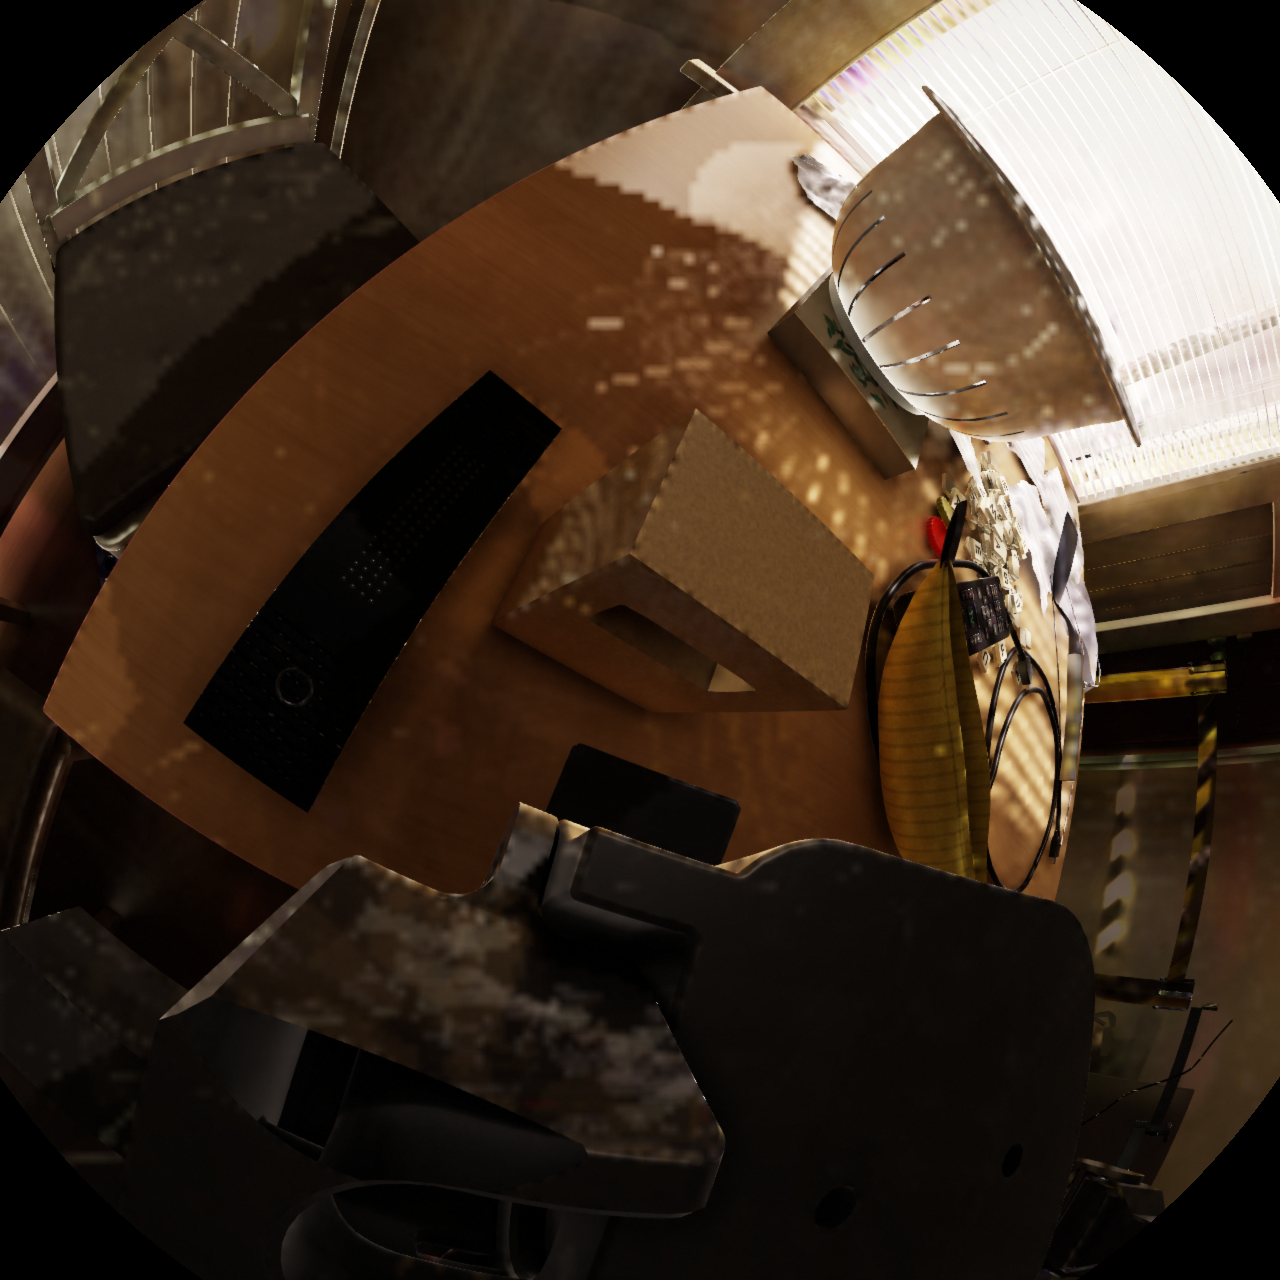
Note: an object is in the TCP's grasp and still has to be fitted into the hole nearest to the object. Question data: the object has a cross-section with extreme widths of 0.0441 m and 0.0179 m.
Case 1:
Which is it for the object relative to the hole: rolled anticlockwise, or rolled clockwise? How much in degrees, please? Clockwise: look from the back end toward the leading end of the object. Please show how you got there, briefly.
Across its leading end, its midline runs from [580, 744] to [739, 803]
Matched to the hole, that would run from [588, 743] to [718, 800]
So it's rolled about 38° anticlockwise
=> Anticlockwise, 38°
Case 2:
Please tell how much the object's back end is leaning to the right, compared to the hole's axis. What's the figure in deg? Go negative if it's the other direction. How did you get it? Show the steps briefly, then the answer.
Leading end at [658, 774]
10 mm back along its center line: [644, 811]
If it were straight, that would be at [645, 811]
The difference has a component of 0.4 px to the left
At about 3.96 px/mm, that's 0.4 / 3.96 = 0.1 mm
Its back end leans asin(0.1 / 10) = 1° that way, so its leading end points to the right
=> -1
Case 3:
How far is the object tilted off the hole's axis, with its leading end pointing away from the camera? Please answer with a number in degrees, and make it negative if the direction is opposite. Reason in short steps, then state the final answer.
If it were straight, the object would be seen about 83° from end-on
It's seen about 86° from end-on
Its back end leans 86 - 83 = 3° further from the camera, so its leading end points nearer to the camera
=> -3
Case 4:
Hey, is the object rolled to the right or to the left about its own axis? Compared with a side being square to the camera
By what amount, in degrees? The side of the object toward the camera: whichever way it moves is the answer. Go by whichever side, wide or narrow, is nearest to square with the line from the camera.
Left, 3°
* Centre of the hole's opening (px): [673, 654]
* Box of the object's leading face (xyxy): [575, 740, 741, 803]
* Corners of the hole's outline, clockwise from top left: [583, 616], [624, 603], [759, 690], [709, 693]
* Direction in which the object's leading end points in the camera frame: [0.36, -0.89, 0.29]
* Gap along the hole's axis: 32.1 mm
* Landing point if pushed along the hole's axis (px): [699, 663]
